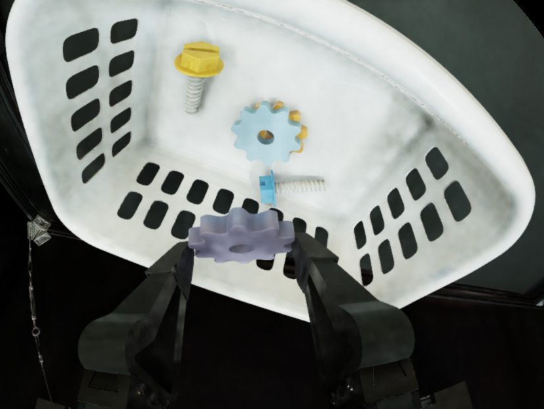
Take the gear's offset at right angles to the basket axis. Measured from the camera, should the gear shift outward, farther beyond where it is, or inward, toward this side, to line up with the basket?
Inward
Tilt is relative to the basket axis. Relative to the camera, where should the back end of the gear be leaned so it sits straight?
Toward the camera
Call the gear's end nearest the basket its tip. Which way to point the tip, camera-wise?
Away from the camera.
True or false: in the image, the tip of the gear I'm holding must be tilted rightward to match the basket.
True
